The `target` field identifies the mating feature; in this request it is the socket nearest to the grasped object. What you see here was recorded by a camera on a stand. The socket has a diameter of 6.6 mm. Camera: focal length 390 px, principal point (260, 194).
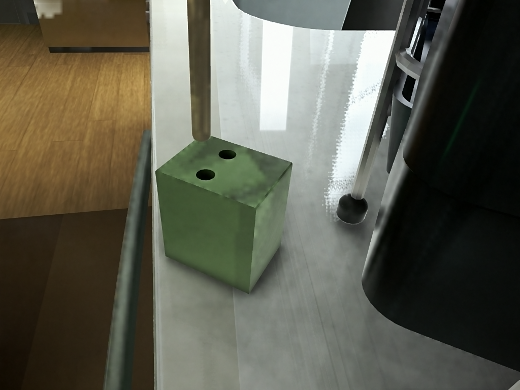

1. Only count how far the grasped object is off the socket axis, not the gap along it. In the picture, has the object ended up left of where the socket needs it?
Yes
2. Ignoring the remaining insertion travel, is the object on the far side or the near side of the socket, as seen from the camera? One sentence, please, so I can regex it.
It is on the near side.
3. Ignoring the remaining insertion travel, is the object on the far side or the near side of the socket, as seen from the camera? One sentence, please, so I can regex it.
It is on the near side.
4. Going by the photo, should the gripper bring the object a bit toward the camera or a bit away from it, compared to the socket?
A bit away from the camera, 4 mm.
